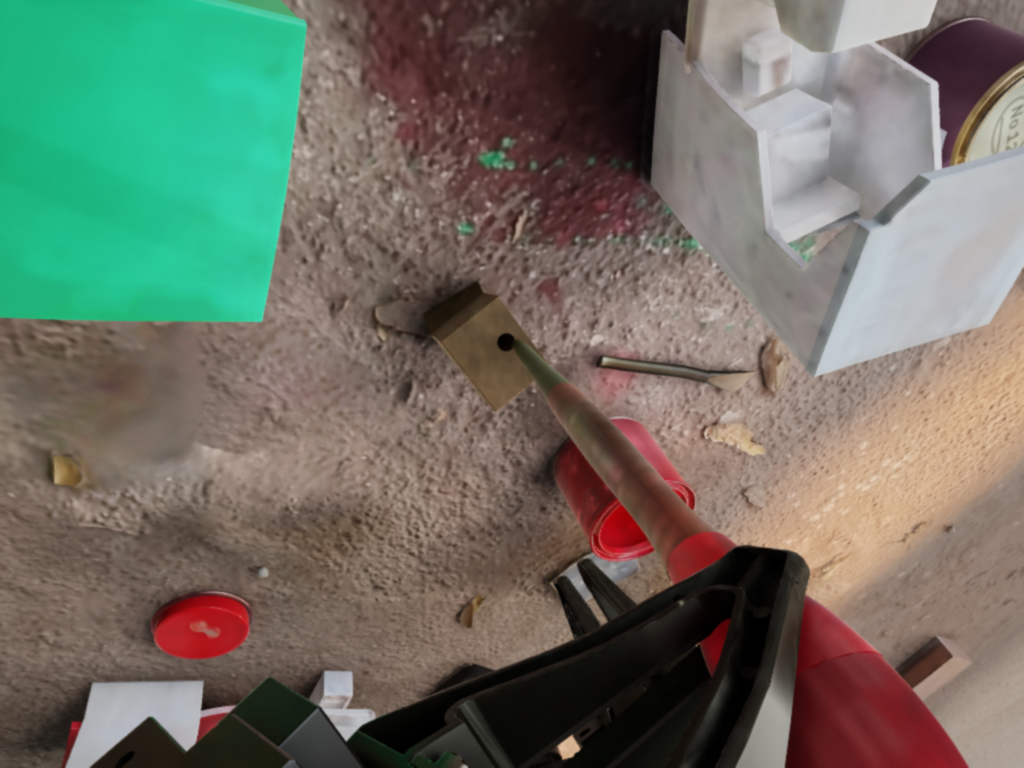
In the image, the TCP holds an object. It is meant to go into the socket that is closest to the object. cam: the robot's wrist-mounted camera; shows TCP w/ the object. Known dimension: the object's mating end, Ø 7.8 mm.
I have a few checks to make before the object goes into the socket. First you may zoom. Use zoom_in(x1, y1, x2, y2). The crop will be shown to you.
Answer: zoom_in(460, 290, 560, 390)
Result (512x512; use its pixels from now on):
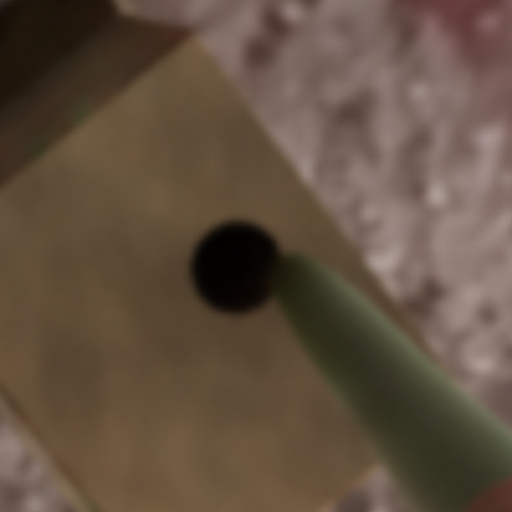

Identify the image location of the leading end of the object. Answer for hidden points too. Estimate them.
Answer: (286, 268)

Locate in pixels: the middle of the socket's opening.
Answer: (236, 268)

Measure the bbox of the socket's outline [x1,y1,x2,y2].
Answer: [191, 221, 282, 314]

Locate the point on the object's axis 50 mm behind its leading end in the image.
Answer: (375, 372)

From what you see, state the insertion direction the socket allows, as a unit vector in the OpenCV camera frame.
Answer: [-0.23, -0.16, 0.96]

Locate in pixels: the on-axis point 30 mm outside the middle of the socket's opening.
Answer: (306, 300)

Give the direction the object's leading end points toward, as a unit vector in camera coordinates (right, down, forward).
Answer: [-0.15, -0.24, 0.96]

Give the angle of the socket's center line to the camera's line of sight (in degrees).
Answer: 14.0 deg

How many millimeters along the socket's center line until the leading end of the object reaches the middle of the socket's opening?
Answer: Hard to tell from nearly end-on: probably 0 to 11 mm. A side view would settle it.

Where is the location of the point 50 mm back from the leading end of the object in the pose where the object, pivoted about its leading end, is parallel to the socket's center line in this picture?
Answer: (416, 326)

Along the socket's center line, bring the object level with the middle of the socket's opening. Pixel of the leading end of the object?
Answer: (278, 264)

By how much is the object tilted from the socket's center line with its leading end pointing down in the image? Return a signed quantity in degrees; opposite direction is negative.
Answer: -4.6

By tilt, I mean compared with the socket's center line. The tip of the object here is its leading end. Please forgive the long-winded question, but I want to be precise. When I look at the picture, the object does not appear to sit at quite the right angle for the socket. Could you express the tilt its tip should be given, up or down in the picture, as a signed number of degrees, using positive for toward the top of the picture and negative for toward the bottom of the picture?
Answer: -4.6°

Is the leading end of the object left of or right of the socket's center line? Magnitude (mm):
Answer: right, 4.4 mm
